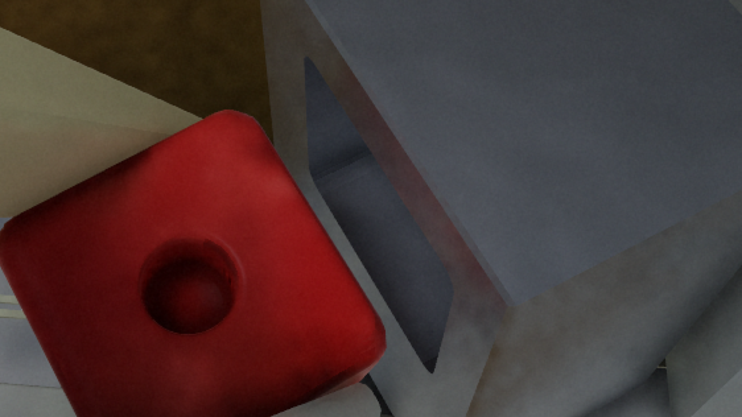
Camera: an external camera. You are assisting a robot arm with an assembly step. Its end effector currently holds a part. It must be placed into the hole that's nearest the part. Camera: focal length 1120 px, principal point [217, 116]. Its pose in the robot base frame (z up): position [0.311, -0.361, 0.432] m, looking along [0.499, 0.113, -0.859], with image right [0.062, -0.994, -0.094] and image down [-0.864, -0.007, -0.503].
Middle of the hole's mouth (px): [370, 221]
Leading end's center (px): [305, 251]
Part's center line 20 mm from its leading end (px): [169, 327]
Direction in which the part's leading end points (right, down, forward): [0.87, -0.45, 0.21]
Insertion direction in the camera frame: [0.90, -0.42, 0.15]
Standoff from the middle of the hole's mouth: 10 mm
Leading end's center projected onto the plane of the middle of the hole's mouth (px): [370, 219]

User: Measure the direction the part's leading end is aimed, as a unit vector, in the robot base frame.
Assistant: [0.55, -0.84, -0.04]

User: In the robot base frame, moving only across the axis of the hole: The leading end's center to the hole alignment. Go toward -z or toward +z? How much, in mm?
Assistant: 0 mm

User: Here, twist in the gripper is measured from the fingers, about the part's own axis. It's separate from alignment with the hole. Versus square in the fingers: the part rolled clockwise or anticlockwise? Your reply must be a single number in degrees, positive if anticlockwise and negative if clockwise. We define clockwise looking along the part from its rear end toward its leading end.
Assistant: 1

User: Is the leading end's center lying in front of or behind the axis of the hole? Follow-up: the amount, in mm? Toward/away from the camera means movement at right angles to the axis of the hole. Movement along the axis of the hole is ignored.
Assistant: 0 mm

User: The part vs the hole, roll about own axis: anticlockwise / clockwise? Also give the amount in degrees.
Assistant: 10° clockwise

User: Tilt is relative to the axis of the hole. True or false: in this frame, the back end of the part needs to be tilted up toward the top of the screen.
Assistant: True

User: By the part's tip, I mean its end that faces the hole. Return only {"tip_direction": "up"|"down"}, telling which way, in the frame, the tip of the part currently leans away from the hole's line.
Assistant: {"tip_direction": "up"}

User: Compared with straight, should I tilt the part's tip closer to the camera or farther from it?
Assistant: Closer to the camera.

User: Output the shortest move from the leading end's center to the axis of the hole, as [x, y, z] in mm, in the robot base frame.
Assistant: [0.0, 0.0, -0.5]

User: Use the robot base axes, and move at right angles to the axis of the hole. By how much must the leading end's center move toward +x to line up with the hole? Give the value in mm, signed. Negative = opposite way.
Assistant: 0
